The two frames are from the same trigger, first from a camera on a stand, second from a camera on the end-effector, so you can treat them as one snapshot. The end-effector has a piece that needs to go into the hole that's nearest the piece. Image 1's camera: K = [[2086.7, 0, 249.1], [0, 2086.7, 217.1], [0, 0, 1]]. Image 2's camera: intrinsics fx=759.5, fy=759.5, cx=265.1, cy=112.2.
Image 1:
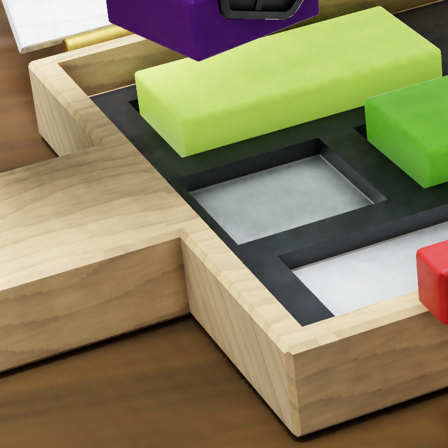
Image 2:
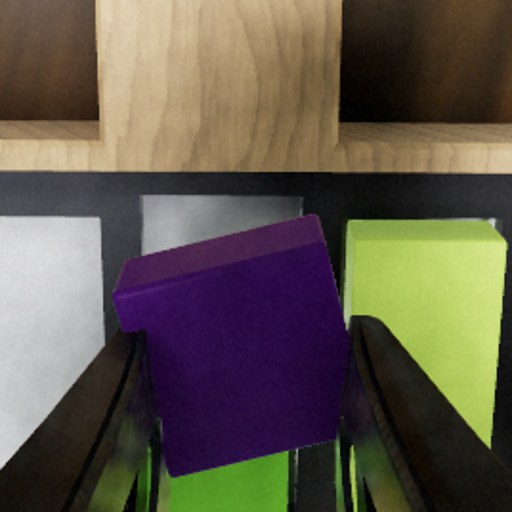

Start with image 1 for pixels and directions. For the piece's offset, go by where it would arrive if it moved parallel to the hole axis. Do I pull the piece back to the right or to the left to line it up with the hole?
right

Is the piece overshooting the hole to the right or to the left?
left

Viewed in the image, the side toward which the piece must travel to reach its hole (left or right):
Right

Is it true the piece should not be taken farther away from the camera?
Yes

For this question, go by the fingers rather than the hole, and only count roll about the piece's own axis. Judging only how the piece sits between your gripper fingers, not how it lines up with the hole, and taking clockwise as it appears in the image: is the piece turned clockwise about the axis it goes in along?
No

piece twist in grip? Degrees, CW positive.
-13°

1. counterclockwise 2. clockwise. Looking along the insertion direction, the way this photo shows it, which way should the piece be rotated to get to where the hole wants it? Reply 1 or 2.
2

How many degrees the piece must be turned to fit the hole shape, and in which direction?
15° clockwise

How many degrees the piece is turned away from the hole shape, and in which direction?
15° counterclockwise
